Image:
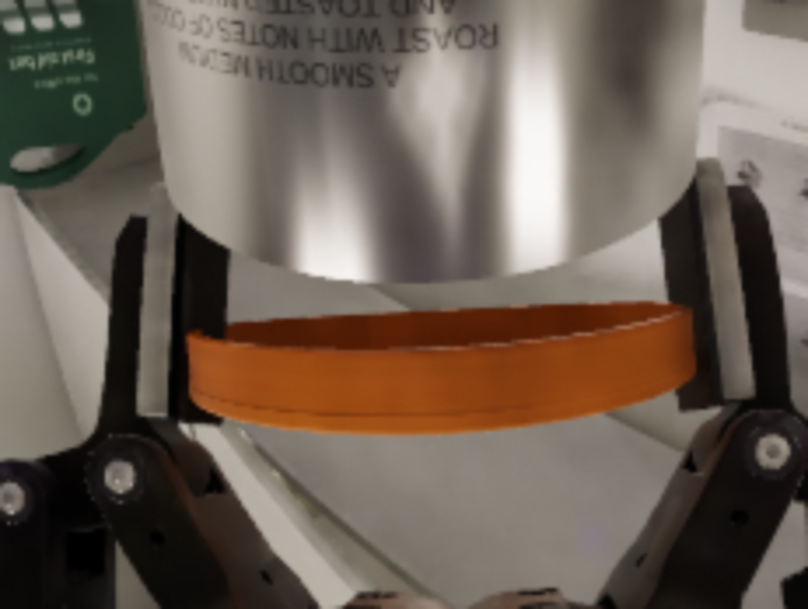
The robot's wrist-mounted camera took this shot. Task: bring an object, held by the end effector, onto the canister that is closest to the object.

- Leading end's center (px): [439, 324]
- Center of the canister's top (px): [429, 141]
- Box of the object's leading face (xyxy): [186, 301, 691, 351]
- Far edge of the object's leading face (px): [439, 309]
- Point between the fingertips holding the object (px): [432, 139]
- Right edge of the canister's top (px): [685, 126]
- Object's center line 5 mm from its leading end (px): [441, 355]
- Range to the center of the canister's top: 11.7 cm
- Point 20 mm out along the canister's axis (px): [435, 265]
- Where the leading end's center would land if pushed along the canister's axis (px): [430, 139]
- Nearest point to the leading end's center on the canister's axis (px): [438, 326]
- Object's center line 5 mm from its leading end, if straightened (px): [441, 349]
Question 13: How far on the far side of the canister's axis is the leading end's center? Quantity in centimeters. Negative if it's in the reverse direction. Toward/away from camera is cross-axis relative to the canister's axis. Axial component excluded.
0.07
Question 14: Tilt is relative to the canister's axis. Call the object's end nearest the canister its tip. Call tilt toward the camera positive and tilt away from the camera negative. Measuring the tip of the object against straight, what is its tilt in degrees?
-31°
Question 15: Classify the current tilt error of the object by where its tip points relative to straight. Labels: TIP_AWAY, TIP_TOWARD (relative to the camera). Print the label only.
TIP_AWAY
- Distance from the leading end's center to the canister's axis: 0.07 cm
